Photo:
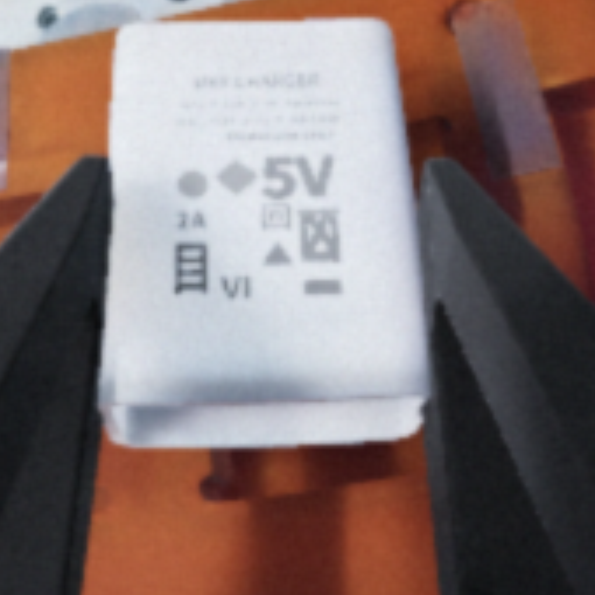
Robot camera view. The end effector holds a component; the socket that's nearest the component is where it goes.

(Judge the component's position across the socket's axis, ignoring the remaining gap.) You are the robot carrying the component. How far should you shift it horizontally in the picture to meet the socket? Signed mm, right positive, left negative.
+8.1 mm

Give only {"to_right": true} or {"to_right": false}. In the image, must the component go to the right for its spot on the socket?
{"to_right": true}

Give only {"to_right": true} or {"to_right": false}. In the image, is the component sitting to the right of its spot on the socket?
{"to_right": false}

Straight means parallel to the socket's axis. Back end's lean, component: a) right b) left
a

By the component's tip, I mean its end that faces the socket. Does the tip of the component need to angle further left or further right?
Further right

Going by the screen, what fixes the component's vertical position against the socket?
Bring it lower

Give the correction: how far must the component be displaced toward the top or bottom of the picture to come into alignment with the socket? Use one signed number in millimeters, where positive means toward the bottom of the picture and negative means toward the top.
+3.9 mm

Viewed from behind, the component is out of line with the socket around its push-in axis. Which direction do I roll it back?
Counterclockwise

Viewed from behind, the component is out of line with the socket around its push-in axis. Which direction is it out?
Clockwise

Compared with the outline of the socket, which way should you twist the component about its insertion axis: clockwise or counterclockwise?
Twist it counterclockwise.

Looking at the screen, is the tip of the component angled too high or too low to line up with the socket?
Too low

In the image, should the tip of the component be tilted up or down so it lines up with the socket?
up
